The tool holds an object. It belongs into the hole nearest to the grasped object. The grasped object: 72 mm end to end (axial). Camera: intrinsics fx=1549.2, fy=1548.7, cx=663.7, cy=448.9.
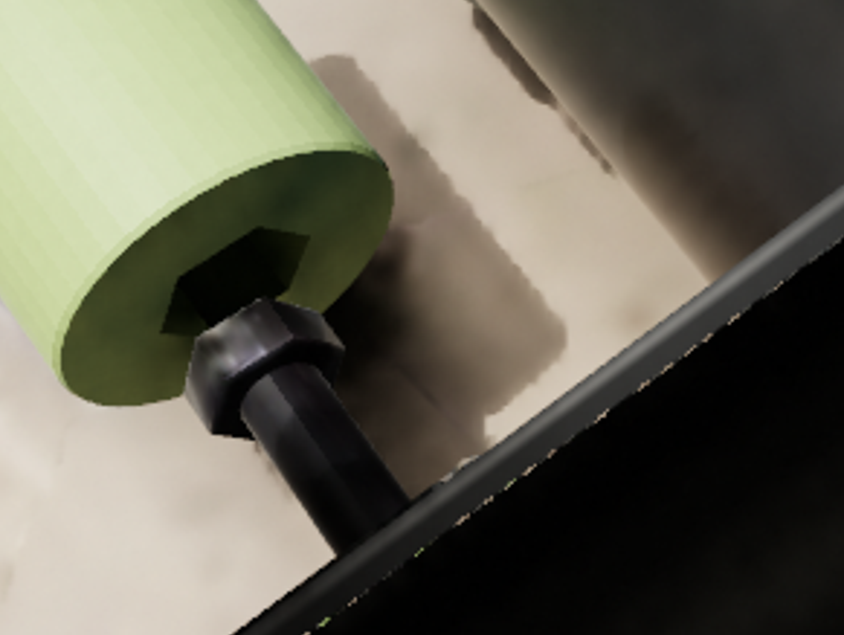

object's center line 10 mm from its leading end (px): [307, 433]

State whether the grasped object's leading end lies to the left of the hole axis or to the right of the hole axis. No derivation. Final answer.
left

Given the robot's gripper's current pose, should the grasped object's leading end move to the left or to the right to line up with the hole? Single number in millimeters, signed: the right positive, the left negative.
2.3

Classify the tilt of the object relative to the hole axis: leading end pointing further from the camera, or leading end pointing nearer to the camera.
further

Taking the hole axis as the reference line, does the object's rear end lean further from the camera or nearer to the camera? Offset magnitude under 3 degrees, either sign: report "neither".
nearer

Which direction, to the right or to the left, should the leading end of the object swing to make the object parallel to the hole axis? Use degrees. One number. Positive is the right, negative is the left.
-1
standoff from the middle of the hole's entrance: 3.8 mm

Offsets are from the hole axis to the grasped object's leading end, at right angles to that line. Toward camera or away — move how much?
3.6 mm toward the camera.

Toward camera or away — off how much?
3.6 mm away from the camera.
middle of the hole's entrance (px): [236, 284]
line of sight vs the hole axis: 64 degrees
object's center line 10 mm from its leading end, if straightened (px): [315, 438]
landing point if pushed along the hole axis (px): [224, 315]
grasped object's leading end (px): [249, 348]
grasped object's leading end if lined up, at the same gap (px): [261, 318]
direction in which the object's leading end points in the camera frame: [-0.58, -0.72, 0.38]
